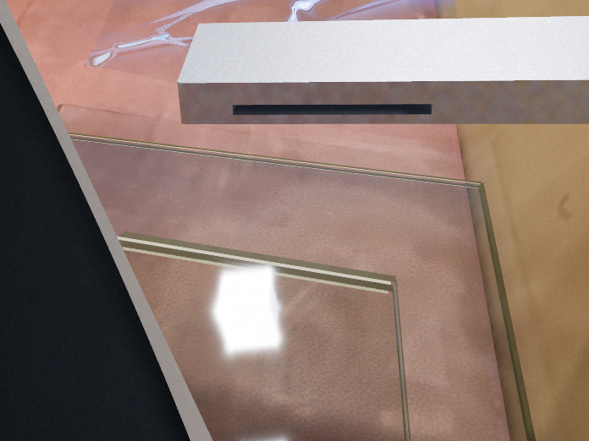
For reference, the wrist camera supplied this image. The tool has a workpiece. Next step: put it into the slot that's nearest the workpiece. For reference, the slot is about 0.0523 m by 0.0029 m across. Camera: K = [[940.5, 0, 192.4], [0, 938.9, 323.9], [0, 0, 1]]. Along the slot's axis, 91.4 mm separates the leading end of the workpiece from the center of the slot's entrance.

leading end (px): (256, 255)
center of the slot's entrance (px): (330, 109)
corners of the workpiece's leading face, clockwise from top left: (120, 230), (395, 272), (392, 281), (120, 240)
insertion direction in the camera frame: [0.15, -0.64, 0.75]
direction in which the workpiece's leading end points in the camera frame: [0.12, -0.65, 0.75]
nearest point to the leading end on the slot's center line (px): (310, 331)
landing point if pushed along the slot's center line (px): (292, 46)
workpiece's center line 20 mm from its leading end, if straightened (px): (244, 326)
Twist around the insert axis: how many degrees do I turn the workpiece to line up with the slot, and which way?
10.4°, counterclockwise
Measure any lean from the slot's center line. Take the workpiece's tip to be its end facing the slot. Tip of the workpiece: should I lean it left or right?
Right.
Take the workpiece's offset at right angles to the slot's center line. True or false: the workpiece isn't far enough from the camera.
True
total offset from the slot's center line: 20 mm
